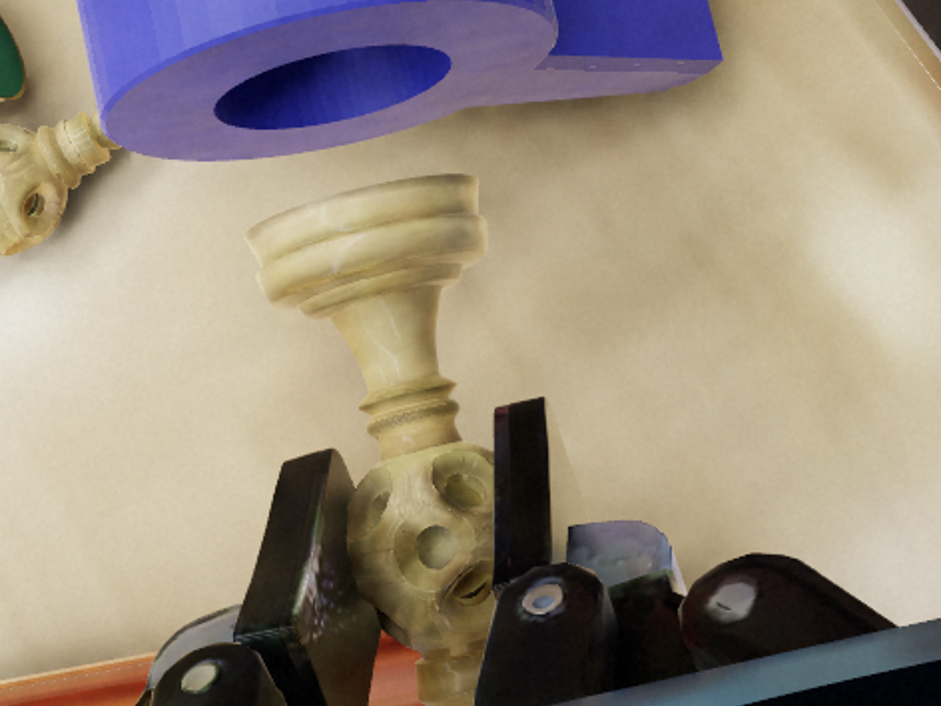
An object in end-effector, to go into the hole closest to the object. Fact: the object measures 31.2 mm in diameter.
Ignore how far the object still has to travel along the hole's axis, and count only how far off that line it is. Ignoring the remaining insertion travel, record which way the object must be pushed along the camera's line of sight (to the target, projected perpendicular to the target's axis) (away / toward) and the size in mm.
Away, 1.7 mm

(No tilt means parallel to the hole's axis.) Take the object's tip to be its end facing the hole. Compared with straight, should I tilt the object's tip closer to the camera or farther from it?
Farther from the camera.

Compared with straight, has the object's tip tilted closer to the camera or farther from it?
Closer to the camera.

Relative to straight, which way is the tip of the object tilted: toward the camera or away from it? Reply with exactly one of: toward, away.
toward
